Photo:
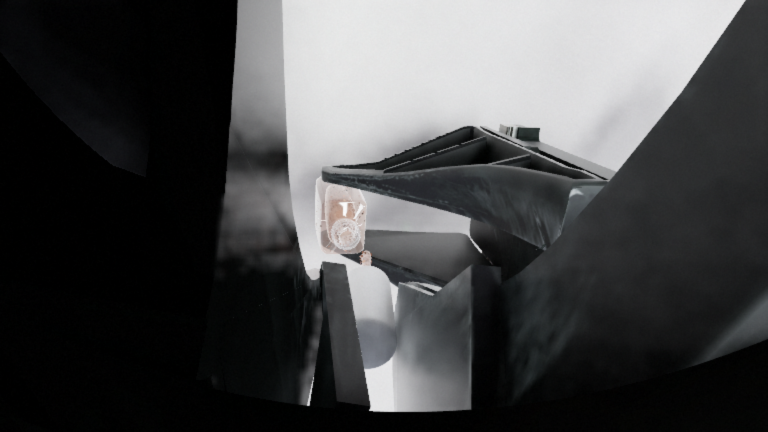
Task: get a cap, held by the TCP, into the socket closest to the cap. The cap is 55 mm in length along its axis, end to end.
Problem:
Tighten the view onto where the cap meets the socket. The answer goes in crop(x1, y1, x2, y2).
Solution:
crop(320, 200, 440, 320)
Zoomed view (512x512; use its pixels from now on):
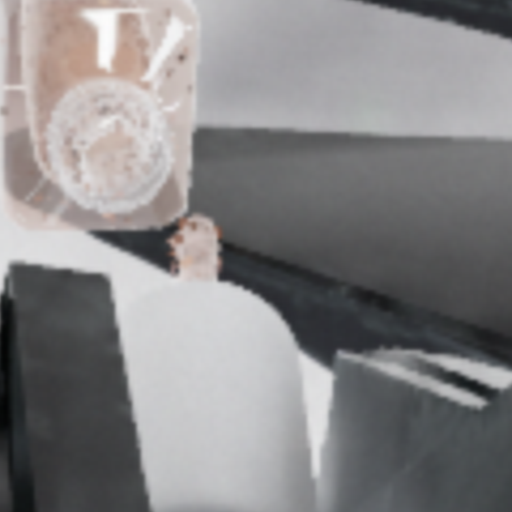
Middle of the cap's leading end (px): [195, 233]
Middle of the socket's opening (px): [116, 164]
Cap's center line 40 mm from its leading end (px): [197, 489]
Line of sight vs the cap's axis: 24.0°
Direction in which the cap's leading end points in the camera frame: [-0.04, -0.32, 0.95]
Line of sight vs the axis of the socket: 24.4°
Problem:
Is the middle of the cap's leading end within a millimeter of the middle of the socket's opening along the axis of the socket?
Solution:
No
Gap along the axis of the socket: 21 mm
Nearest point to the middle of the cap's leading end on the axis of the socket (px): [147, 263]
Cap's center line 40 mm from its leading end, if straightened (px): [297, 500]
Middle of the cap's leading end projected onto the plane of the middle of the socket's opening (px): [158, 137]
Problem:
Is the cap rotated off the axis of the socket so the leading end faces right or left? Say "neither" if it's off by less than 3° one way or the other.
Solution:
Right
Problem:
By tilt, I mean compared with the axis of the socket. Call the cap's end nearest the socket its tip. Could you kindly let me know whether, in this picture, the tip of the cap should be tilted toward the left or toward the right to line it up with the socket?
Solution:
The tip should be tilted toward the left.
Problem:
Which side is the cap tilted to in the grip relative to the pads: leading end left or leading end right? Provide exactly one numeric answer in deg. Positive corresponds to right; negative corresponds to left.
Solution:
-1.4
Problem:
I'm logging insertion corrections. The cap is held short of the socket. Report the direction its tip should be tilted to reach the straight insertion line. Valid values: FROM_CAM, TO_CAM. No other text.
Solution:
TO_CAM
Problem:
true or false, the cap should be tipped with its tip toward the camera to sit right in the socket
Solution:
true
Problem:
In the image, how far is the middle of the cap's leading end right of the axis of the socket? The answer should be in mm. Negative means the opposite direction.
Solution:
5
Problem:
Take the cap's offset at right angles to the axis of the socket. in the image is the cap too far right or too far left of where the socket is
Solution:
too far right
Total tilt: 9.4°
